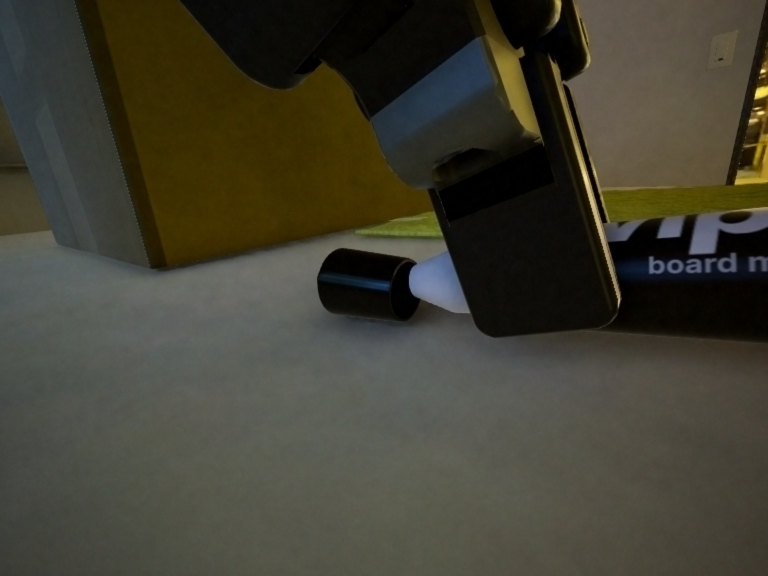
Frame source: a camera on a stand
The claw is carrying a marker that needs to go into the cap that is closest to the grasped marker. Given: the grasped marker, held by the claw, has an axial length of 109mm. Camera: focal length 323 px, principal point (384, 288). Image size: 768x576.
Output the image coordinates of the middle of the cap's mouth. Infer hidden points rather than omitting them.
(407, 290)
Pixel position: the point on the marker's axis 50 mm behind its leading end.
(705, 276)
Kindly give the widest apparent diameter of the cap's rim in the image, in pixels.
57 px
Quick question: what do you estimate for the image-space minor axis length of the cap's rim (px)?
29 px
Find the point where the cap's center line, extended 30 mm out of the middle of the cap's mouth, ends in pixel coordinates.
(534, 307)
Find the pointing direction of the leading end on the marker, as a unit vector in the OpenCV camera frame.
[-0.79, 0.00, 0.62]
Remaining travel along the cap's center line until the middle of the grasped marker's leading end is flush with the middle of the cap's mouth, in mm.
4 mm
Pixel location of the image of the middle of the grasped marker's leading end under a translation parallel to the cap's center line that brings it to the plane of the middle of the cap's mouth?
(404, 279)
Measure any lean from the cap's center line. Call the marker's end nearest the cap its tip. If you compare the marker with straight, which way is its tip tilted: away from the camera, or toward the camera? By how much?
Away from the camera, 3.4 degrees
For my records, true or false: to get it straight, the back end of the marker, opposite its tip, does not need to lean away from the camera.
False
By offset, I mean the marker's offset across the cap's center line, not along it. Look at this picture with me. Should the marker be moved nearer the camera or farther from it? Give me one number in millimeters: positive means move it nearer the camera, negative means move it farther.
-2 mm
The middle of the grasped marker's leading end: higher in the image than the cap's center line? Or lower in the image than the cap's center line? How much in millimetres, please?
higher, 3 mm
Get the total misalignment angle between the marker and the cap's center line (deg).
7.1°
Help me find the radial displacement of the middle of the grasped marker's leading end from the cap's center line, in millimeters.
3 mm
